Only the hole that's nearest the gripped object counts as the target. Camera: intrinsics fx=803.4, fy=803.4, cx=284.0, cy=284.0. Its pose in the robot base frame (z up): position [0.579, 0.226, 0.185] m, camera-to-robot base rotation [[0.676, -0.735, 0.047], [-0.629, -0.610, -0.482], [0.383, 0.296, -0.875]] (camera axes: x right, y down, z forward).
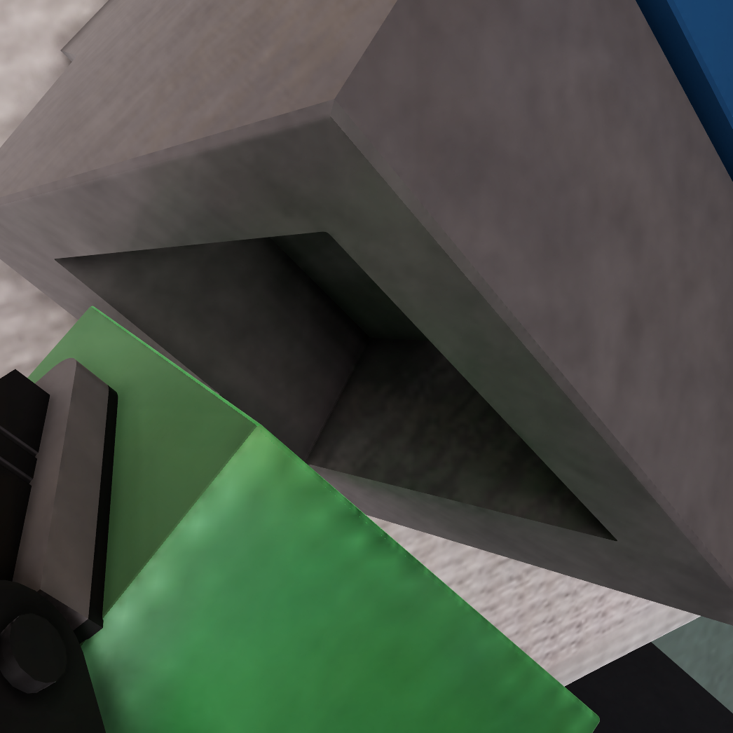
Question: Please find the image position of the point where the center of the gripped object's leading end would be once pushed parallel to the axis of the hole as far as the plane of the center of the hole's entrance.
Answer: (350, 410)
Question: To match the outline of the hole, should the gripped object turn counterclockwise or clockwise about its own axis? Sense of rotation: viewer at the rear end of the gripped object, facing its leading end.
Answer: clockwise
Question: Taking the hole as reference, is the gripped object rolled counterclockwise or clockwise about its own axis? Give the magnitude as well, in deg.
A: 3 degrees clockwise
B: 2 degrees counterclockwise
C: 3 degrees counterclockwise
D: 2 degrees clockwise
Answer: C
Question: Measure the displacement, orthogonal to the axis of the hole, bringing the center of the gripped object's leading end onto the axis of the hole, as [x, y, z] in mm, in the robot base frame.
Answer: [-1.4, 5.4, -3.2]
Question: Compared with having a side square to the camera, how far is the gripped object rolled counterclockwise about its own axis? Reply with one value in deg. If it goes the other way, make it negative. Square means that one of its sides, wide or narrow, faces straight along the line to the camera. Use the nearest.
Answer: -36
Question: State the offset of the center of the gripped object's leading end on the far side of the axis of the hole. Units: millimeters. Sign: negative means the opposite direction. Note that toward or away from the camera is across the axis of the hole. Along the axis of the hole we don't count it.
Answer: 0.7
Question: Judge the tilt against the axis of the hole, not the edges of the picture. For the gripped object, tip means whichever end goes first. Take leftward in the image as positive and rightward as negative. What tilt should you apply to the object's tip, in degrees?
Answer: 10°
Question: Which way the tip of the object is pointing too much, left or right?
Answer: It points too much to the right.
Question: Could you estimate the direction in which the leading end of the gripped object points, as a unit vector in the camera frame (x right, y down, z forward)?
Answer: [0.63, -0.76, 0.19]
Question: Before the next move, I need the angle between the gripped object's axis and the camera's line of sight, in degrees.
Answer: 88 degrees
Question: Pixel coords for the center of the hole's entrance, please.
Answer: (311, 388)
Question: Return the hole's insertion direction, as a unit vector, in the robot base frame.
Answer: [0.92, 0.00, -0.39]
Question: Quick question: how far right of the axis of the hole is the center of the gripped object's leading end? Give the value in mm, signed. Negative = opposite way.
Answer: 6.4
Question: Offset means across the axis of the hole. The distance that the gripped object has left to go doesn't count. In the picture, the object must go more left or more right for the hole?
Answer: More left
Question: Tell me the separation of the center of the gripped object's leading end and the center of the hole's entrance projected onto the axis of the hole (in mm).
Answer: 11.8 mm
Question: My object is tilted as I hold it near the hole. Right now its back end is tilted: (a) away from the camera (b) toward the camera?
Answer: a
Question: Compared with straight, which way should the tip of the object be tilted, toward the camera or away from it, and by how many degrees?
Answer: Away from the camera, 10°
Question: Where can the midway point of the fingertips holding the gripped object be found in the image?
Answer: (226, 562)
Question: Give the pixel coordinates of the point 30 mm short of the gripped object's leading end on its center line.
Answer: (170, 667)
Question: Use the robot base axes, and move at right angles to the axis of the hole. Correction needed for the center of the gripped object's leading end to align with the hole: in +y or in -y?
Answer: +y
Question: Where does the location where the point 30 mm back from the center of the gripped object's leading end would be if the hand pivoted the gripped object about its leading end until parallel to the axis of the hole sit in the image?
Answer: (201, 699)
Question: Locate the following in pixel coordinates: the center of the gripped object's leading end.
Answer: (312, 483)
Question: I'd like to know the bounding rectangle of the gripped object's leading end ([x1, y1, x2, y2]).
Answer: [91, 304, 603, 719]
